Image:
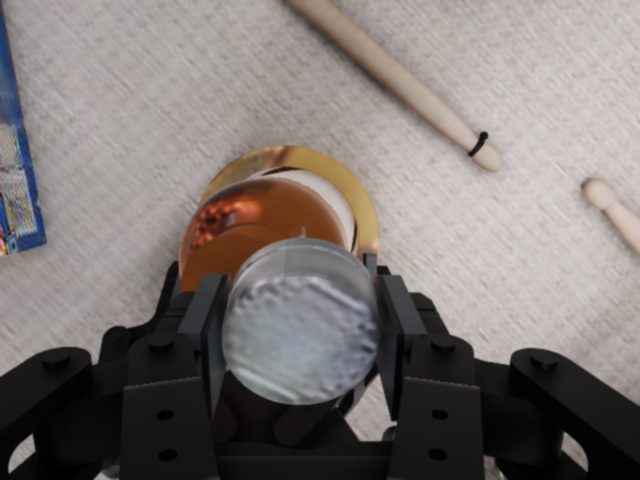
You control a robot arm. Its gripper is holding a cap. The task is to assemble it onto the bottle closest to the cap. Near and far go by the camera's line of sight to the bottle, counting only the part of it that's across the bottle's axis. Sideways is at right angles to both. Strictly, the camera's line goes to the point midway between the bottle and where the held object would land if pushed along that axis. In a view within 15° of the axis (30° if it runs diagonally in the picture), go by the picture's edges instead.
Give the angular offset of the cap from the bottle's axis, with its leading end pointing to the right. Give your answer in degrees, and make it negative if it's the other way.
-13
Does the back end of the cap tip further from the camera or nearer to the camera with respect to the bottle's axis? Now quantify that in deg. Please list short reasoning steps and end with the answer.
Leading end at x=303, y=303
10 mm back along its center line: x=303, y=324
If it were straight, that would be at x=299, y=313
The difference has a component of 8.2 px further from the camera
At about 3.73 px/mm, that's 8.2 / 3.73 = 2.2 mm
Its back end leans asin(2.2 / 10) = 13° that way, so its leading end points nearer to the camera
Answer: further, 13 degrees
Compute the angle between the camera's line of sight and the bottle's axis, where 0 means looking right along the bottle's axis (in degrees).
17 degrees
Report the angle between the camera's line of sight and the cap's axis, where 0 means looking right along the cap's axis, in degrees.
32 degrees
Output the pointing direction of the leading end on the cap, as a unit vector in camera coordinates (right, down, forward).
[-0.03, -0.43, 0.90]
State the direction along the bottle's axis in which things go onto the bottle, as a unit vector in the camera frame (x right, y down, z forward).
[0.05, -0.14, 0.99]
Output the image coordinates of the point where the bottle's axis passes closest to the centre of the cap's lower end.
x=227, y=300
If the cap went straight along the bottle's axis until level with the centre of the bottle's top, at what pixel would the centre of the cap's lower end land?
x=306, y=293
